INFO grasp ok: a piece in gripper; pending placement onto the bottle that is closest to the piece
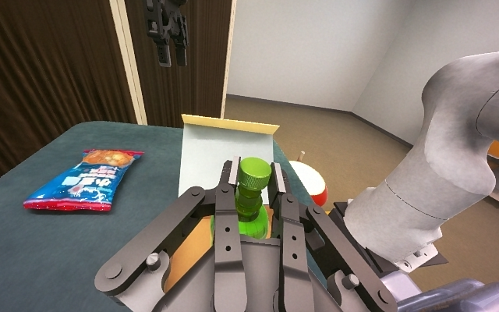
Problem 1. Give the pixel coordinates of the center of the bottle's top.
(249, 189)
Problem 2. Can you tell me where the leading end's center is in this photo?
(252, 178)
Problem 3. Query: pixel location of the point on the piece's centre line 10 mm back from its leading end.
(254, 170)
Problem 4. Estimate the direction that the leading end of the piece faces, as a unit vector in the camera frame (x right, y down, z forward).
[-0.19, 0.81, 0.55]
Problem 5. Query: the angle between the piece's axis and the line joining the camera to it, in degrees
49
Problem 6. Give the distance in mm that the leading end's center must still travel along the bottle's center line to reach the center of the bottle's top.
12.6 mm
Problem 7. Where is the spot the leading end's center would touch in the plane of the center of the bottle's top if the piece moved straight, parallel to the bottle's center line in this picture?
(249, 187)
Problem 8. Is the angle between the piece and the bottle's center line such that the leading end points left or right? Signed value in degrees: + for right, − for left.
1
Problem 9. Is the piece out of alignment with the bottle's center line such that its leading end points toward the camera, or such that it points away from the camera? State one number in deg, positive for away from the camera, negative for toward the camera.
-1
